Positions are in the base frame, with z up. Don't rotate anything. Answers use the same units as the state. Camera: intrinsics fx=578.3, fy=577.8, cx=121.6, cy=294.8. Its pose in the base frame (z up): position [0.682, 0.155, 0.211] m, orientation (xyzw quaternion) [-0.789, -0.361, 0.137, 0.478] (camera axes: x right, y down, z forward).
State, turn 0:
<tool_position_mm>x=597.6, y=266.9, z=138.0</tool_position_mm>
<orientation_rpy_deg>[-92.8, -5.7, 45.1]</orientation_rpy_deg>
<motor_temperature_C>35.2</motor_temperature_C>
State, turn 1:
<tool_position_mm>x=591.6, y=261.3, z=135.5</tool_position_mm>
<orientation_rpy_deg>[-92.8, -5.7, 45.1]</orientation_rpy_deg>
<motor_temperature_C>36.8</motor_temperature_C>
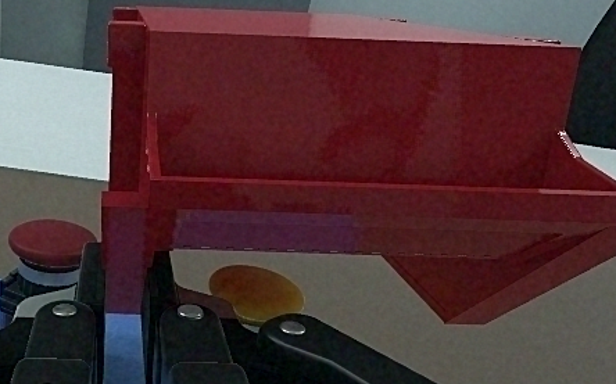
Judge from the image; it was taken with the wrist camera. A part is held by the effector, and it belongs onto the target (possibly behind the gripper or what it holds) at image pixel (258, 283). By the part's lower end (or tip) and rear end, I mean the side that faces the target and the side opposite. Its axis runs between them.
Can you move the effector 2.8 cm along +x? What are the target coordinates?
x=619.6, y=261.3, z=135.5
